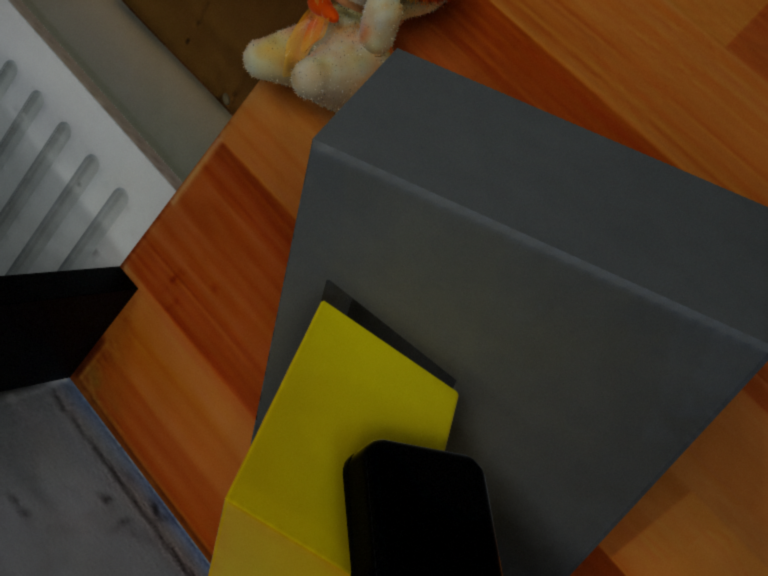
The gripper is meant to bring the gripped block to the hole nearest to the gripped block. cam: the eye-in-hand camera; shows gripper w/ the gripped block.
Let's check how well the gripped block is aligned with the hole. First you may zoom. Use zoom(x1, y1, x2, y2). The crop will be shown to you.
zoom(210, 116, 670, 576)
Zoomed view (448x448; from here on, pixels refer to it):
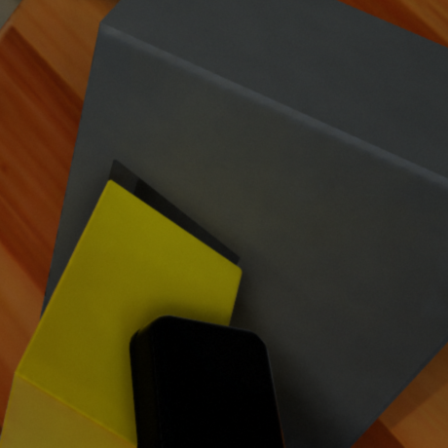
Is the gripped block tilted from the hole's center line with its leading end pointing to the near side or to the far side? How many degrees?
far side, 3°
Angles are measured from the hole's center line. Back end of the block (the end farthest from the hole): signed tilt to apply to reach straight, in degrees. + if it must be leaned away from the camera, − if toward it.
3°
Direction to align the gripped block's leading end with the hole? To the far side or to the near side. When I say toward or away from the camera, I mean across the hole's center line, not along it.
far side
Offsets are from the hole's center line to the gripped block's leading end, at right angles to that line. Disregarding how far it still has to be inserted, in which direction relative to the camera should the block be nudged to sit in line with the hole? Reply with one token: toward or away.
away
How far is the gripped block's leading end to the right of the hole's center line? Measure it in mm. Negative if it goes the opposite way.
1.0
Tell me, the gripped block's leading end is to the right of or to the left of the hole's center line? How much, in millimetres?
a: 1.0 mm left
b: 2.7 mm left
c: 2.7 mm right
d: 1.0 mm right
d
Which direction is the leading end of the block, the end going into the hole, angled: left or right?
left
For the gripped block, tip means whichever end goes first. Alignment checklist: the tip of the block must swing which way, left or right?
right
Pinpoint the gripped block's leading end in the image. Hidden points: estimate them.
(151, 292)
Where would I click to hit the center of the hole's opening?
(155, 274)
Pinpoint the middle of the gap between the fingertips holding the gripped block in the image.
(128, 373)
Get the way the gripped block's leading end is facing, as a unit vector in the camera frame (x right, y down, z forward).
[0.25, -0.62, 0.75]
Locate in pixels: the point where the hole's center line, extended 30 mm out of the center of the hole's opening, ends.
(85, 399)
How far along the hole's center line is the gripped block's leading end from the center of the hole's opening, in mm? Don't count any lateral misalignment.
5.8 mm
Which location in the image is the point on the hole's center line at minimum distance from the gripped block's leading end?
(143, 295)
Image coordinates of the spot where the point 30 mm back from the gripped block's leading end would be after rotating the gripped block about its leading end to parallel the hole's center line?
(78, 426)
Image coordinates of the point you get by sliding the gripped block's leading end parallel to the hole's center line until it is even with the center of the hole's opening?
(163, 270)
